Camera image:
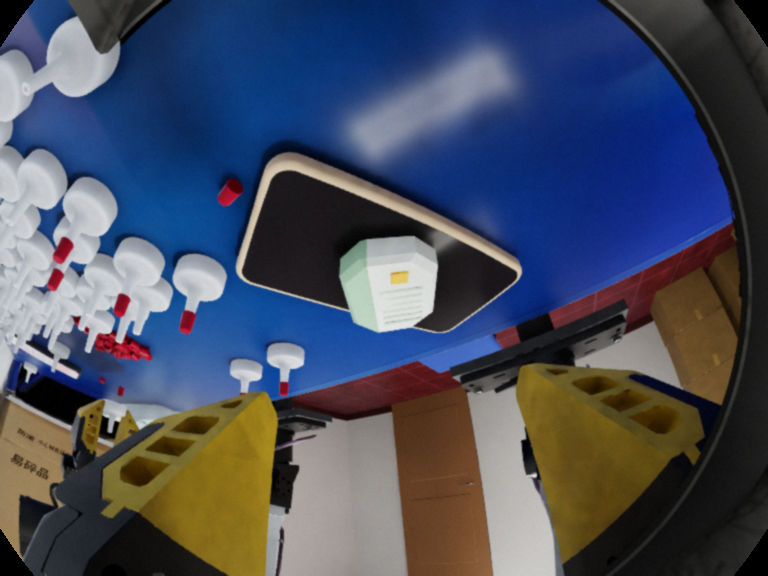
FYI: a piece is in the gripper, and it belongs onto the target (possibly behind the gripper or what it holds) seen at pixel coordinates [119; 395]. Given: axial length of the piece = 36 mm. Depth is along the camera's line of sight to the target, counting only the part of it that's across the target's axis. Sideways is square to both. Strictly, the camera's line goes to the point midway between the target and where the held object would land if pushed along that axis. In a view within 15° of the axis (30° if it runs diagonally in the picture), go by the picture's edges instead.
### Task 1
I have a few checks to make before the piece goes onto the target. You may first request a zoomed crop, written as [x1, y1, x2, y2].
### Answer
[40, 340, 140, 440]
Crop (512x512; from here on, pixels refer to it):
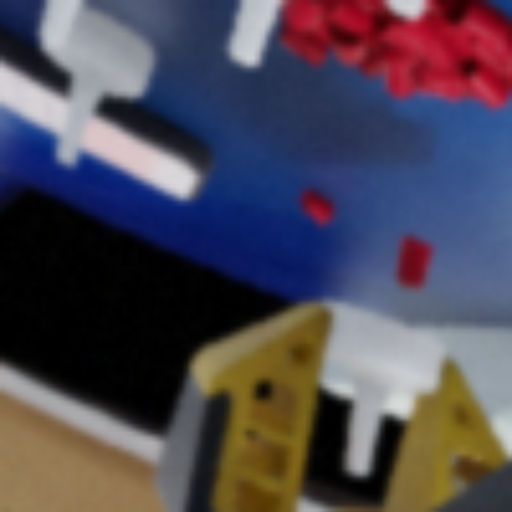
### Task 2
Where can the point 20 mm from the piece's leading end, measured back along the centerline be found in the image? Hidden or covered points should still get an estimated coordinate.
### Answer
(367, 407)
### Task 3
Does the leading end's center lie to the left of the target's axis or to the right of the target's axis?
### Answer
left
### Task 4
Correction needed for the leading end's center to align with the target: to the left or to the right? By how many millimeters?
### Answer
4.1 mm right
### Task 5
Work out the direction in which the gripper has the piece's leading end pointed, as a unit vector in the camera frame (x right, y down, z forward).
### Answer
[-0.05, -0.82, 0.58]
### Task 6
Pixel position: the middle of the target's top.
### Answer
(408, 285)
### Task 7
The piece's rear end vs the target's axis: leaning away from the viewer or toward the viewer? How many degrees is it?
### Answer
1.4 degrees away
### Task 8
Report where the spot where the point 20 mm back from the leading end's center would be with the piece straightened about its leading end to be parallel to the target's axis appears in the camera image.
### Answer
(369, 407)
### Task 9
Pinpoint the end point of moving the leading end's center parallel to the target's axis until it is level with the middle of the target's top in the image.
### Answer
(392, 281)
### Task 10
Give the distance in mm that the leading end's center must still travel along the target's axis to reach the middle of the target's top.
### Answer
10.7 mm
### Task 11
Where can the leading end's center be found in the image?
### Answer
(383, 325)
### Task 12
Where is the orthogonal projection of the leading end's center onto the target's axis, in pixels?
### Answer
(400, 329)
